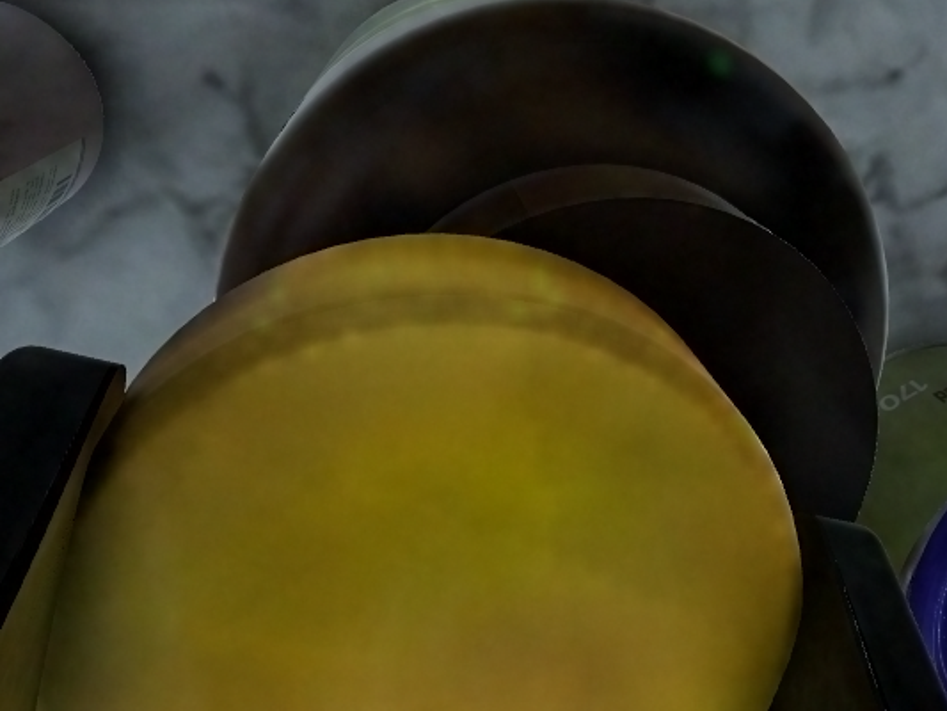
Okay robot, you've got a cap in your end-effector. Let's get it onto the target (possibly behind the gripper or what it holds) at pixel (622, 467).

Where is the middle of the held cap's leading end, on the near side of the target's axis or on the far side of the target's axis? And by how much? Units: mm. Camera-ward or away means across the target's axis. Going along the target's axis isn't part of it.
Far side, 1 mm

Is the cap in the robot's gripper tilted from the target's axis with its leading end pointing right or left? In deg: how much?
0 deg

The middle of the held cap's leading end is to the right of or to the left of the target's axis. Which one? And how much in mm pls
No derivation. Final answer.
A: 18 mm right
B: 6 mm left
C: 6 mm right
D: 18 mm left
D

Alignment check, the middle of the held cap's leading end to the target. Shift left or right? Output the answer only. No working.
Right

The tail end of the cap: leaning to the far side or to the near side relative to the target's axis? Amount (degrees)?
Far side, 1 deg

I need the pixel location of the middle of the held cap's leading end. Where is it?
[431, 546]

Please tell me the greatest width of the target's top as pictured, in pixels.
551 px

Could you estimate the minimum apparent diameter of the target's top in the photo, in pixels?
479 px

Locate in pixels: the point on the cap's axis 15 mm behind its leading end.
[441, 667]

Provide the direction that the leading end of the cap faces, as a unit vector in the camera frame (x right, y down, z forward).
[-0.18, -0.31, 0.93]

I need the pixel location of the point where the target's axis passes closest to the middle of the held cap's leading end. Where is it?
[629, 483]

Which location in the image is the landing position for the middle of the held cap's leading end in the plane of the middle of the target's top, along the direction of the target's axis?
[430, 528]
